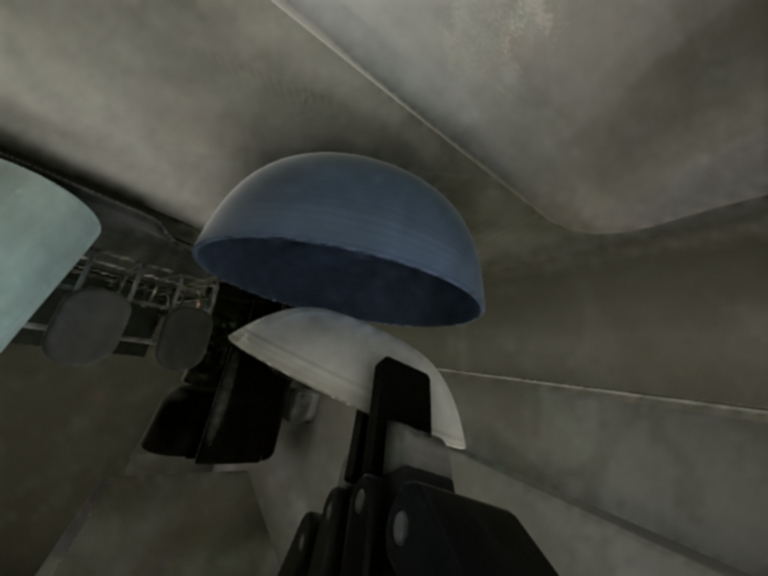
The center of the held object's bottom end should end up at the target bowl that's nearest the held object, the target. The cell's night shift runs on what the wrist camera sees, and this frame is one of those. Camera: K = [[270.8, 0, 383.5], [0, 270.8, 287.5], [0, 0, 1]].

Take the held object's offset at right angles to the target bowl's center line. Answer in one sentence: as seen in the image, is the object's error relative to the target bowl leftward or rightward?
Its error is rightward.
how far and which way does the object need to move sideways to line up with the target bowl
20 mm left
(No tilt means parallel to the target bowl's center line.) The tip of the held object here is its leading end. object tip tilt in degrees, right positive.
15
